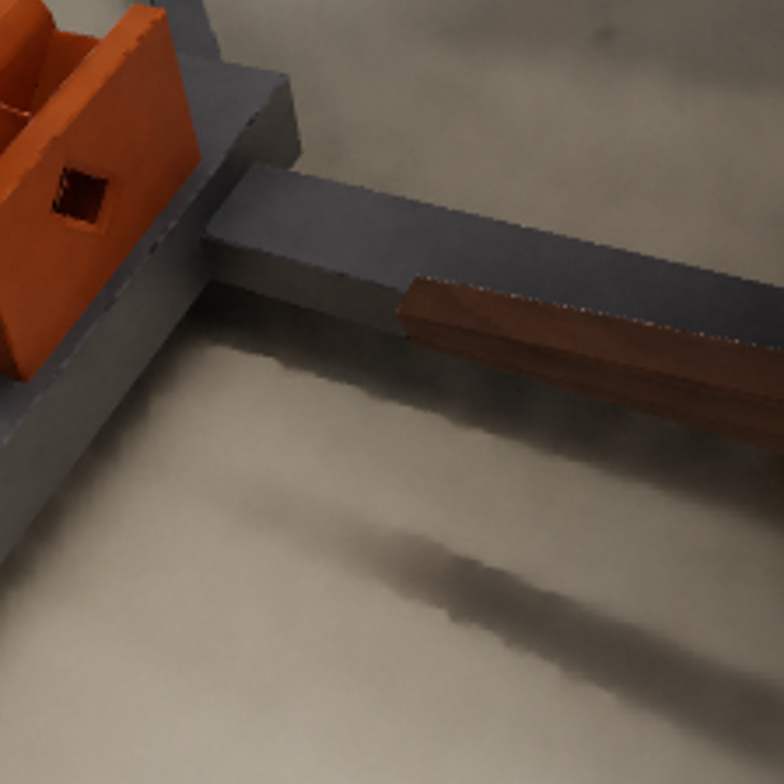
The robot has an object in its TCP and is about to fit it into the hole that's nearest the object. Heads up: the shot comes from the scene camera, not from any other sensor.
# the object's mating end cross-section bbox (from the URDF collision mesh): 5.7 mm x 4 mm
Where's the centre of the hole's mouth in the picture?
(84, 196)
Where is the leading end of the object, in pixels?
(411, 309)
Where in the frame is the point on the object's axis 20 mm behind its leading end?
(677, 376)
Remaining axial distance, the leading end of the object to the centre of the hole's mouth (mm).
32 mm
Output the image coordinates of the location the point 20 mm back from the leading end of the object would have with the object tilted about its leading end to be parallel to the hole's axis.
(682, 387)
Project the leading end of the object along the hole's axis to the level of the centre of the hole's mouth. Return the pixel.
(82, 214)
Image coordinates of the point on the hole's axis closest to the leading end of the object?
(415, 289)
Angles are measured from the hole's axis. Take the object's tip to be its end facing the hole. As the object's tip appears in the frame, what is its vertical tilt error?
Tip tilted down
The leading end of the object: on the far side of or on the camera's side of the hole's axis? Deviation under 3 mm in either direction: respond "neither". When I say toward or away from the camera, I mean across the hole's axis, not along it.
neither
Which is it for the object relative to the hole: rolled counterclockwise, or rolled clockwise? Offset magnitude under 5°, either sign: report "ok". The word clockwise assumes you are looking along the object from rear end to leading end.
clockwise
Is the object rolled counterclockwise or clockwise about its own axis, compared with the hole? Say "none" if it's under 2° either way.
clockwise
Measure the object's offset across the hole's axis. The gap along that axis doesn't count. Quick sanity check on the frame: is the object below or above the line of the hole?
Below
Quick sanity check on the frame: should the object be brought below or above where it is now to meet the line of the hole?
Above
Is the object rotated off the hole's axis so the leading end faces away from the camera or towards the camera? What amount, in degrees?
away, 7°
